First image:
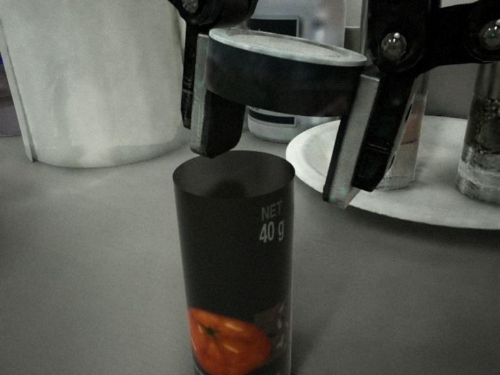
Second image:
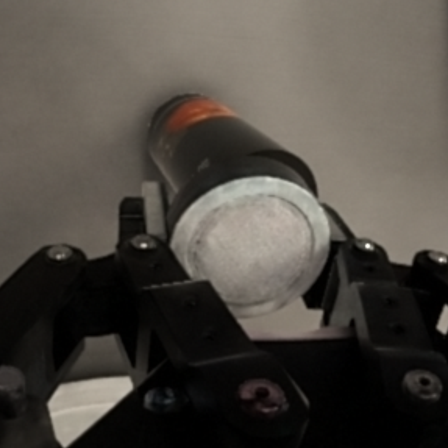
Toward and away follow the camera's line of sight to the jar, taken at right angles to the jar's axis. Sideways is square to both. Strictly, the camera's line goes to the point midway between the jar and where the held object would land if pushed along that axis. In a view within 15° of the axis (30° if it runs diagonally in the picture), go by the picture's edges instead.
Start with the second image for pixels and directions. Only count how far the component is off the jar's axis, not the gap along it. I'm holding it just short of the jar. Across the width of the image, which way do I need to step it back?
To the right.
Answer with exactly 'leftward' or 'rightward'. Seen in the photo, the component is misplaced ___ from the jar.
leftward
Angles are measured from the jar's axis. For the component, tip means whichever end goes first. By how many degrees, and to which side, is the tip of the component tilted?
10.0° to the right
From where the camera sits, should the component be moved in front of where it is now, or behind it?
behind
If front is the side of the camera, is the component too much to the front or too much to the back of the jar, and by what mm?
Too much to the front, 19.9 mm.
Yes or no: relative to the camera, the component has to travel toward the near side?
No
